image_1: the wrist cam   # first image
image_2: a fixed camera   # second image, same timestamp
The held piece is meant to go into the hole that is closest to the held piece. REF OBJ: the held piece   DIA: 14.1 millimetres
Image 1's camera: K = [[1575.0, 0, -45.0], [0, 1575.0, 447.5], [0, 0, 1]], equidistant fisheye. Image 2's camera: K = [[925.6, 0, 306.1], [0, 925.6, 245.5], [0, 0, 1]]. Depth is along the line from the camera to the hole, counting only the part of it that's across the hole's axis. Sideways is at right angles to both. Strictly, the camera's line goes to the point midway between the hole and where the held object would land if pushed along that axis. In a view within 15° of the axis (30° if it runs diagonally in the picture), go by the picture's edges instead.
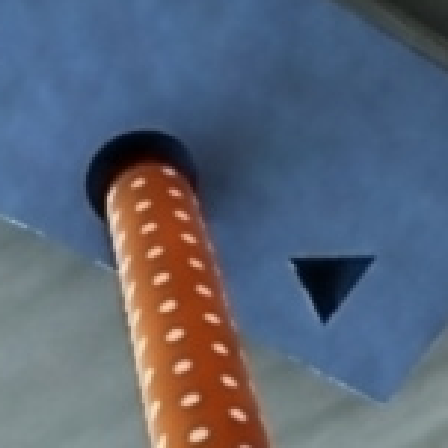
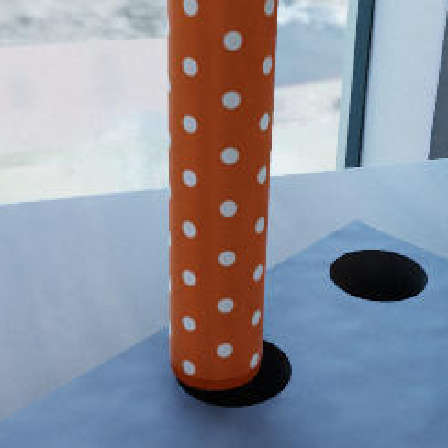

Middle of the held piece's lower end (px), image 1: (149, 198)
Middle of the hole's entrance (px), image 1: (141, 181)
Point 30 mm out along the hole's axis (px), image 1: (175, 271)
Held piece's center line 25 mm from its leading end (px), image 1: (168, 273)
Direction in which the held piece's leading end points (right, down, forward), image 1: [-0.01, -0.58, 0.82]
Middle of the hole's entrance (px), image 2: (233, 368)
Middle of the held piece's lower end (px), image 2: (215, 366)
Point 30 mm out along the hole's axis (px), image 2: (236, 199)
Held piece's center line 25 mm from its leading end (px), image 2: (218, 221)
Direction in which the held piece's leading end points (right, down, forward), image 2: [-0.06, 0.89, 0.46]
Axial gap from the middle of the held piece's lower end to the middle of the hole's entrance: 1.0 mm
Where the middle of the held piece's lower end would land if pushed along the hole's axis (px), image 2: (215, 370)
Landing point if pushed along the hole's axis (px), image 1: (148, 196)
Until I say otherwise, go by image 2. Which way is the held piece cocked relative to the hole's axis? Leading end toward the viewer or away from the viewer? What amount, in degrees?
Toward, 3.1 deg
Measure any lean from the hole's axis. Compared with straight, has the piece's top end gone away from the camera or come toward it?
Away
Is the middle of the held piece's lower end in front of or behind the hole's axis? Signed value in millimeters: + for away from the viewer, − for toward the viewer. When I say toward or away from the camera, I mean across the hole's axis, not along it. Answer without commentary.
-0.5
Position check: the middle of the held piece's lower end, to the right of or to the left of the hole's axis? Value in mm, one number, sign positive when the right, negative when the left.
-2.8
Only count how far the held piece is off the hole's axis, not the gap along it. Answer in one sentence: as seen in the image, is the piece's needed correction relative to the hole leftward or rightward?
Its needed correction is rightward.
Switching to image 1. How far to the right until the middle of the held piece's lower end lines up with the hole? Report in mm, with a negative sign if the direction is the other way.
-0.1
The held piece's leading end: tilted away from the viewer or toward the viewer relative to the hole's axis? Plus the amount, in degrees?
Away, 1.2 deg
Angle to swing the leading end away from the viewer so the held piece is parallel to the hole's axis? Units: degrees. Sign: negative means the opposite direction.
-1.2
